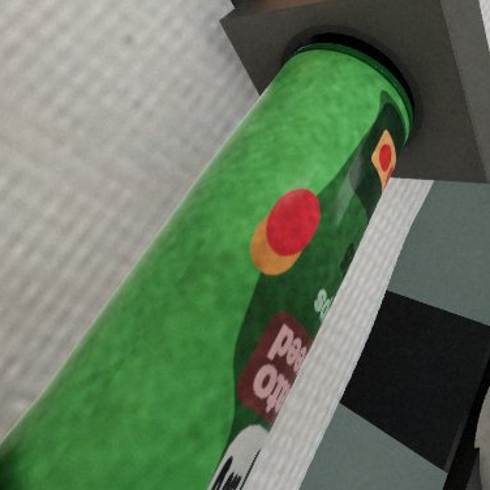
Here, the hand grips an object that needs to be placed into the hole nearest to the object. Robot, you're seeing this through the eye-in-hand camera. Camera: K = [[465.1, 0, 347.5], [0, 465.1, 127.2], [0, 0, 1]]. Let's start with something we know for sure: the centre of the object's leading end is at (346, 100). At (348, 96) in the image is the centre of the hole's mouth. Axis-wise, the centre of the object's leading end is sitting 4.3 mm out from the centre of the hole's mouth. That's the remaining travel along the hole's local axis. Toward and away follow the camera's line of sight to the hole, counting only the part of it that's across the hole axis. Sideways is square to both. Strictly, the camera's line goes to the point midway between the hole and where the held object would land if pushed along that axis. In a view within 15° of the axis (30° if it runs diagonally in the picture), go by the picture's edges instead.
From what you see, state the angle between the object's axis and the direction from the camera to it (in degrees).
51°
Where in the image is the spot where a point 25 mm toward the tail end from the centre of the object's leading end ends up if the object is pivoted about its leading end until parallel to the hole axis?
(322, 134)
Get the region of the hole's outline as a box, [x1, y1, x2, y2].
[287, 32, 414, 149]
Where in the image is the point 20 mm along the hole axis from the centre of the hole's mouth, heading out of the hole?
(329, 121)
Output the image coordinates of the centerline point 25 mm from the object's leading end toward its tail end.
(324, 138)
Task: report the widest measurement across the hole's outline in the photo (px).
141 px
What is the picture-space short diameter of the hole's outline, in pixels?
99 px
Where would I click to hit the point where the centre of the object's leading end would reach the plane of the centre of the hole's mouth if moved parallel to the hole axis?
(350, 95)
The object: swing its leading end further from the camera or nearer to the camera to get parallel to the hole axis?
Further
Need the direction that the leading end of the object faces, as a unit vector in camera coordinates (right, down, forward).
[0.40, -0.70, 0.60]
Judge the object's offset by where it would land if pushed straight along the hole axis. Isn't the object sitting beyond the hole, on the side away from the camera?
No
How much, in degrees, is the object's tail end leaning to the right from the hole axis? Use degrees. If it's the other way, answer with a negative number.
3
